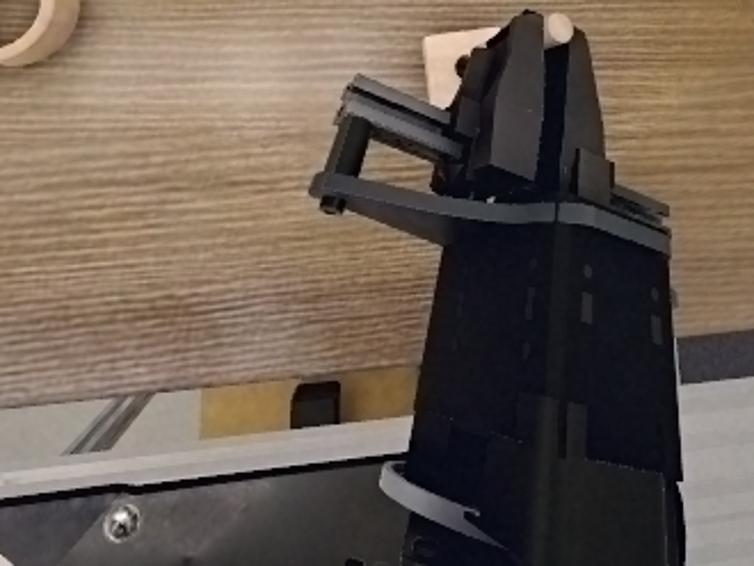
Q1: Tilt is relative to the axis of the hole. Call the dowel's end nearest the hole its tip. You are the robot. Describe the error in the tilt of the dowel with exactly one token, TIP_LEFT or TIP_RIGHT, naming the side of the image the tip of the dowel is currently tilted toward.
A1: TIP_LEFT
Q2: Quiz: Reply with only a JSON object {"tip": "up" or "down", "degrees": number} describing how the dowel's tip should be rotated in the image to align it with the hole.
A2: {"tip": "up", "degrees": 6.4}
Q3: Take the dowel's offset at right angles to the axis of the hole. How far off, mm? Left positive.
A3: -4 mm
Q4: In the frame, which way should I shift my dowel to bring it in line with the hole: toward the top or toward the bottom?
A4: bottom
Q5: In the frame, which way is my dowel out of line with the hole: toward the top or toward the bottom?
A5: top
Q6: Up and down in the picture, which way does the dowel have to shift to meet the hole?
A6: Down
